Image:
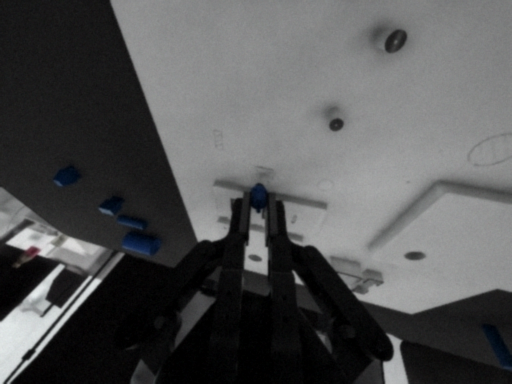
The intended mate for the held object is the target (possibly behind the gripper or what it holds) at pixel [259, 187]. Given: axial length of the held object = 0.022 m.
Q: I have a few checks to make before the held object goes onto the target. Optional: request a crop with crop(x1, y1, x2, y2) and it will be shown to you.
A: crop(220, 140, 320, 240)
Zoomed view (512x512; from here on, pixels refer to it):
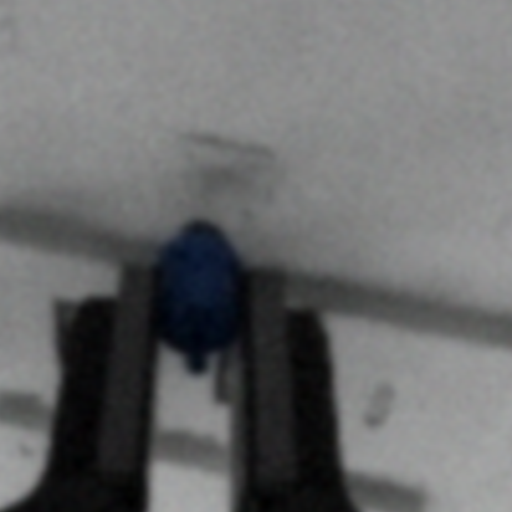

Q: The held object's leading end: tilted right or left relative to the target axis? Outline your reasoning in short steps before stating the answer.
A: Leading end at [198, 260]
20 mm back along its center line: [195, 358]
If it were straight, that would be at [169, 350]
The difference has a component of 27.3 px right
At about 6.5 px/mm, that's 27.3 / 6.5 = 4.2 mm
Its back end leans asin(4.2 / 20) = 12° that way, so its leading end points left
=> Left

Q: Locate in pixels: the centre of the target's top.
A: [202, 240]

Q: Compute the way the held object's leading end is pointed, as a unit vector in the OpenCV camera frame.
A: [0.04, -0.76, 0.65]

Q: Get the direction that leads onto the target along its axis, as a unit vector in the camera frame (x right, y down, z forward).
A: [0.23, -0.69, 0.69]

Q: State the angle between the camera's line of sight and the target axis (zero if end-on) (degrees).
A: 45

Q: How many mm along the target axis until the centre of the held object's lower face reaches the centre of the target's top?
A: 4.5 mm

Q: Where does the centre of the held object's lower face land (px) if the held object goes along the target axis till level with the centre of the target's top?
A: [204, 242]
